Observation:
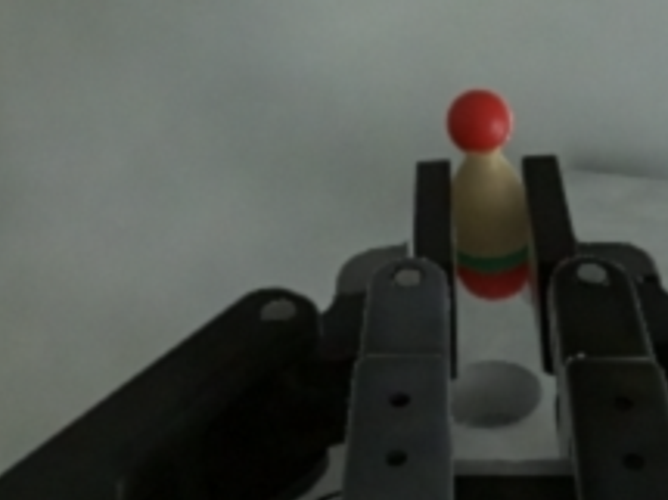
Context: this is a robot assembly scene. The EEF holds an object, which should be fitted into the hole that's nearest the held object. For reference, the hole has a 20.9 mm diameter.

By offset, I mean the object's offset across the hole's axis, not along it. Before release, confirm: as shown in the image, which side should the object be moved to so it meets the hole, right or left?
Left

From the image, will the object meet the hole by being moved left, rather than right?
Yes

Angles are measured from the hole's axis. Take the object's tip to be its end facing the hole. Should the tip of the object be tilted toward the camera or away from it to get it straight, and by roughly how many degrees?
Toward the camera, 8°

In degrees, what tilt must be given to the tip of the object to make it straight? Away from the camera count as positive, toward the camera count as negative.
-8°
